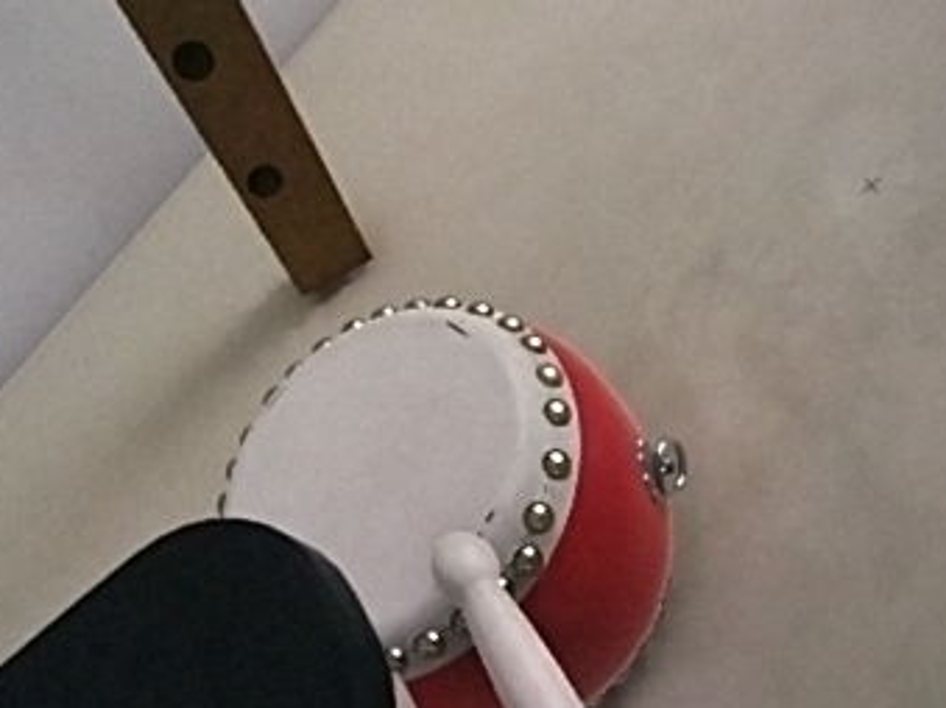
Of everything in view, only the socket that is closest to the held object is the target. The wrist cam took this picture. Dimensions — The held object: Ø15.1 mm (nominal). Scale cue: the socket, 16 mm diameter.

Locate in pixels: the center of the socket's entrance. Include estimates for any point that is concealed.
[193, 61]
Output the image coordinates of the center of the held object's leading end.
[447, 538]
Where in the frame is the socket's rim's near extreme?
[183, 42]
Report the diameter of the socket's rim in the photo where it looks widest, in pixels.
43 px
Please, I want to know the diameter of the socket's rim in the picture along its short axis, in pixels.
40 px
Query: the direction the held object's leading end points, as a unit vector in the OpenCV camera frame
[-0.48, -0.72, 0.50]
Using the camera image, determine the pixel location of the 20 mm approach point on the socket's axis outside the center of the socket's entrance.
[205, 84]
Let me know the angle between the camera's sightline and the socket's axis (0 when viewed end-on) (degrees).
25°
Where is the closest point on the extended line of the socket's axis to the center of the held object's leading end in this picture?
[448, 538]
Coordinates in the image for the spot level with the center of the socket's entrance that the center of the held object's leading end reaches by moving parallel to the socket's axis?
[193, 61]
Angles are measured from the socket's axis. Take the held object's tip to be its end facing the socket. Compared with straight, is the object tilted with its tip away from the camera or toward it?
It's tilted with its tip toward the camera.
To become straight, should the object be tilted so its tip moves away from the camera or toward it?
It should be tilted so its tip moves away from the camera.
